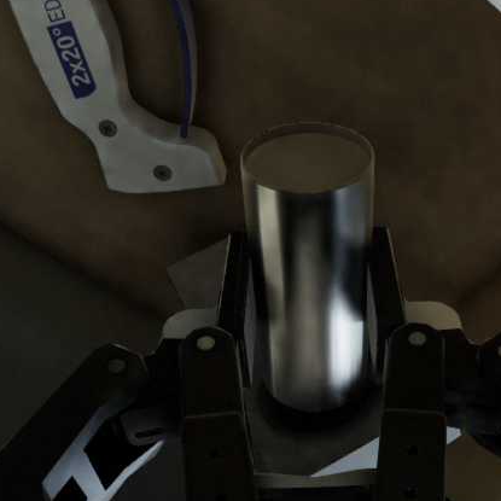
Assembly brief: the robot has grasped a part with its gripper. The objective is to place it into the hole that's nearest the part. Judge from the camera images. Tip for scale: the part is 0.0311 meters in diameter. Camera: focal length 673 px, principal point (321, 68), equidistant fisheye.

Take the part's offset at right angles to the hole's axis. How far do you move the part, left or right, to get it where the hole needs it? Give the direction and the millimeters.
0.9 mm left
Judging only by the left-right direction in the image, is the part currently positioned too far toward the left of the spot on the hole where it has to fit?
No
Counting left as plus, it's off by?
-0.9 mm
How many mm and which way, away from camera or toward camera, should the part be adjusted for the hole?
1.9 mm toward the camera.
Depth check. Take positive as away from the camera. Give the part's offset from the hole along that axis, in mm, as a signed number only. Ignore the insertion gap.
+1.9
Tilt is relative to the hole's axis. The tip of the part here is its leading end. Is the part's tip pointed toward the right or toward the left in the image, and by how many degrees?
Toward the left, 14°
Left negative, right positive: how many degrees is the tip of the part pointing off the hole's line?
-14°
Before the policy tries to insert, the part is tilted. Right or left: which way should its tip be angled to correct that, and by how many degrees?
Right, 14 degrees
